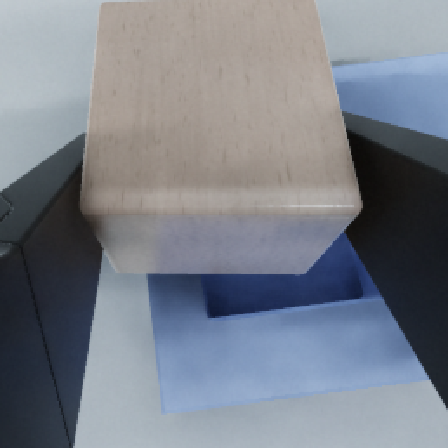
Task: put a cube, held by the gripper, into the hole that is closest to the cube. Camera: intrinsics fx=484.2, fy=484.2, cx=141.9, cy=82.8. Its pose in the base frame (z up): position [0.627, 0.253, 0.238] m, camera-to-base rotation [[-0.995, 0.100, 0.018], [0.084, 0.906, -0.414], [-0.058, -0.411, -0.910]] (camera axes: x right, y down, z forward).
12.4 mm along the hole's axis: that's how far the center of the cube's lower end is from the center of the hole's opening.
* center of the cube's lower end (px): (204, 181)
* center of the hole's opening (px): (281, 208)
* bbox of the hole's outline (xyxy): [178, 110, 403, 322]
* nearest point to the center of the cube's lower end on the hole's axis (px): (291, 199)
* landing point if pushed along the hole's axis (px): (201, 191)

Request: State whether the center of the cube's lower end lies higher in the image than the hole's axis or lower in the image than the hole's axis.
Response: higher

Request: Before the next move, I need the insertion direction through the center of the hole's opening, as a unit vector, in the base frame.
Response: [0.00, 0.00, -1.00]

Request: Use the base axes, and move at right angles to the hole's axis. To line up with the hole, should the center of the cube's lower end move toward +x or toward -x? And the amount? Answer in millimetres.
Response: -x, 21.2 mm

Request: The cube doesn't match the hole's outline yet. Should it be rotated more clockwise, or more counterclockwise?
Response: It should be rotated more counterclockwise.

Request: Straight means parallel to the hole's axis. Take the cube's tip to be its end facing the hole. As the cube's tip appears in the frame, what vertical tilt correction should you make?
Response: Tip tilted up

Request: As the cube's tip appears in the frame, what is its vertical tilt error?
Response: Tip tilted down

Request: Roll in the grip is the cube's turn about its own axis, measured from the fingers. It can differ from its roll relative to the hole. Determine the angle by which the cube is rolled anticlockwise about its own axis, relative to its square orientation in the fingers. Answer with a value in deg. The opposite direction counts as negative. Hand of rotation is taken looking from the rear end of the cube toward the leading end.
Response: -6

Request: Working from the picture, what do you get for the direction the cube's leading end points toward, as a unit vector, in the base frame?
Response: [-0.01, 0.16, -0.99]

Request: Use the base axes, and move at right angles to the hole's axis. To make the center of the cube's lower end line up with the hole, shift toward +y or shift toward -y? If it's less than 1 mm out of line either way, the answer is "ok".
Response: +y

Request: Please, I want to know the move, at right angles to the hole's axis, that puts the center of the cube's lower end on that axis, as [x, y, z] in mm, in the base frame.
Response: [-21.2, 6.6, 0.0]
